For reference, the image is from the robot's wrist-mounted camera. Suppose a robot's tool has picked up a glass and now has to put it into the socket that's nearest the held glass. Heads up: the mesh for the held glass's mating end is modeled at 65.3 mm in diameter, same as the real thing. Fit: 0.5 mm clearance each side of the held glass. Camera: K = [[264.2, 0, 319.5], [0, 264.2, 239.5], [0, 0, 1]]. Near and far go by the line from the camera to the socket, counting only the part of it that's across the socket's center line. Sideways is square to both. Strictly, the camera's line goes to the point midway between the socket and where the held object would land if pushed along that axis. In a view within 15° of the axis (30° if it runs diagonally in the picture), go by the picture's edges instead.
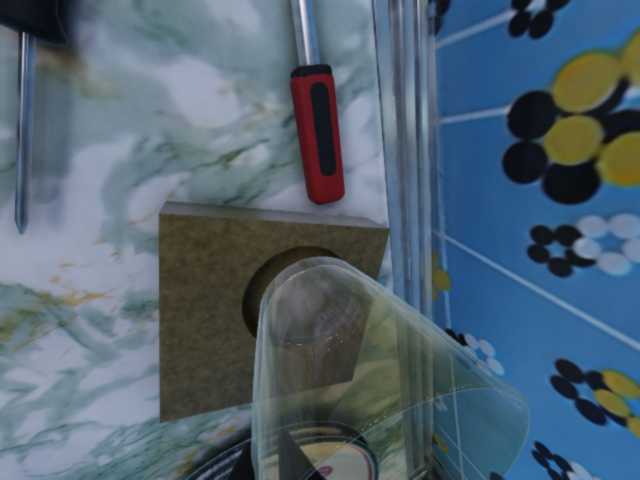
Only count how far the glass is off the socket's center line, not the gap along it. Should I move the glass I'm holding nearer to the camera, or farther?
I should move it nearer.

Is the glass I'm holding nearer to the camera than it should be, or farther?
It's farther than it should be.

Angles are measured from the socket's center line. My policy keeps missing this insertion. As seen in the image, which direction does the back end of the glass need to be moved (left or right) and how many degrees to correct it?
Right, 6 degrees

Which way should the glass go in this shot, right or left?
It should go left.

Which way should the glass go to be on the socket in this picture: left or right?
left
